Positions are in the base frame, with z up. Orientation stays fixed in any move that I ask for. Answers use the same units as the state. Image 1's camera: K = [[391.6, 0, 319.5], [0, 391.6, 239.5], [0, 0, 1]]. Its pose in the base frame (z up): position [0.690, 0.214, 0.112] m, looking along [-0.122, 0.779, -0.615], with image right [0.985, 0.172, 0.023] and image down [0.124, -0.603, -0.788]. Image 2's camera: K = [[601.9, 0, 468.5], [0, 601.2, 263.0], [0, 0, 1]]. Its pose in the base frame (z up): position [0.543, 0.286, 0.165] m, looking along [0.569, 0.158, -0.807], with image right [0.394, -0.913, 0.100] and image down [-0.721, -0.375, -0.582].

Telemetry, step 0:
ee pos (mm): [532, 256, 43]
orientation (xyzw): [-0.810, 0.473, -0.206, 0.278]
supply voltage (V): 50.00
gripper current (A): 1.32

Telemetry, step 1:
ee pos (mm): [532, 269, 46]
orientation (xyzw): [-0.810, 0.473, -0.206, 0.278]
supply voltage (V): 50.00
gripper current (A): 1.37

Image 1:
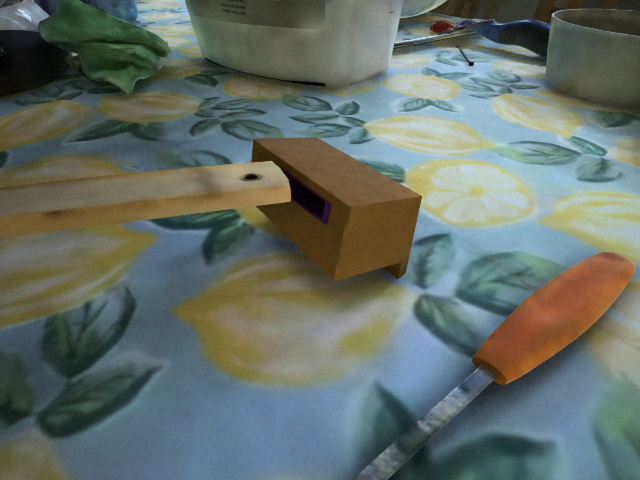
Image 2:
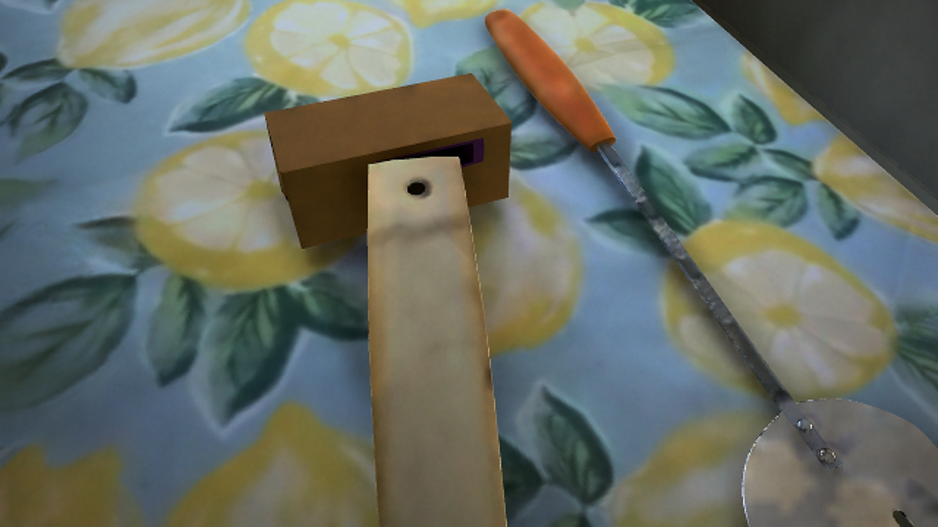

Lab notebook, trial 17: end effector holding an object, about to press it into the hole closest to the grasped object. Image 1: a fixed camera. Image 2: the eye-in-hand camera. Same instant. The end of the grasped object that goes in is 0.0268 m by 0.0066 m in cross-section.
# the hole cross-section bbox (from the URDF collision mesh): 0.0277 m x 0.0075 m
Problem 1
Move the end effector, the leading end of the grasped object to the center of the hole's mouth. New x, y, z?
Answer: [539, 266, 42]
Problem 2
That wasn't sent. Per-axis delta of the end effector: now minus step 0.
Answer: [0, 13, 3]
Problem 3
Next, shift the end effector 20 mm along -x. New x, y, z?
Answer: [512, 269, 46]
